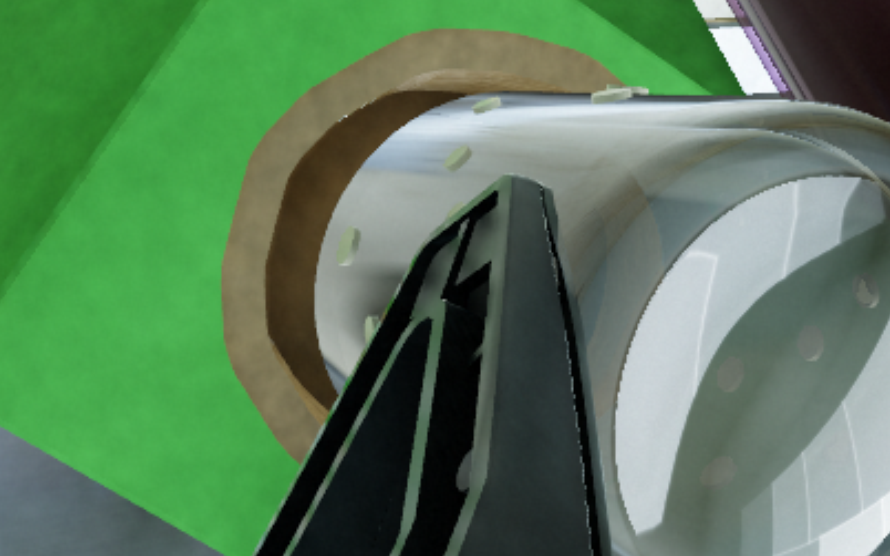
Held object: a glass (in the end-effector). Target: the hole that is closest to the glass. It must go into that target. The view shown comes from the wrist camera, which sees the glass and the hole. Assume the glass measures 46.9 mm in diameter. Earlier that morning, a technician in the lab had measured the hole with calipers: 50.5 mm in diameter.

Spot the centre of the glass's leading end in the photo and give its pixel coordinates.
[500, 285]
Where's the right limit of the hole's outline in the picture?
[681, 275]
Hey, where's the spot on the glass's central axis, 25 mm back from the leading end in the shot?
[601, 324]
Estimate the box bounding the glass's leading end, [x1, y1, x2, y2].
[312, 93, 669, 474]
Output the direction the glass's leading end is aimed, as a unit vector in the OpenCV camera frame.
[-0.47, -0.10, 0.88]
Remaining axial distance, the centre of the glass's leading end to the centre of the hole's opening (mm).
Unclear when looking along the axis: probably 1 to 21 mm. A side view would help.
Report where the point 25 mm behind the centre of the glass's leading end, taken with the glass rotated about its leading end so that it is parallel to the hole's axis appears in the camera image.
[546, 299]
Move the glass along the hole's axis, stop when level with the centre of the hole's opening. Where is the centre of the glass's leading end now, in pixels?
[479, 278]
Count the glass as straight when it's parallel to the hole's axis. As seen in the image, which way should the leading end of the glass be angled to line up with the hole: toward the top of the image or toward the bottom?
bottom
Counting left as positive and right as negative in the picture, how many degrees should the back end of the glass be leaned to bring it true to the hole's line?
13°
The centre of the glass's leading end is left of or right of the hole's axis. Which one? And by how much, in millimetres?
0.0 mm
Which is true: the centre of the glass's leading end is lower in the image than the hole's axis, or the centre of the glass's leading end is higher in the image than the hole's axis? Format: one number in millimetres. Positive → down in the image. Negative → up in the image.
0.0
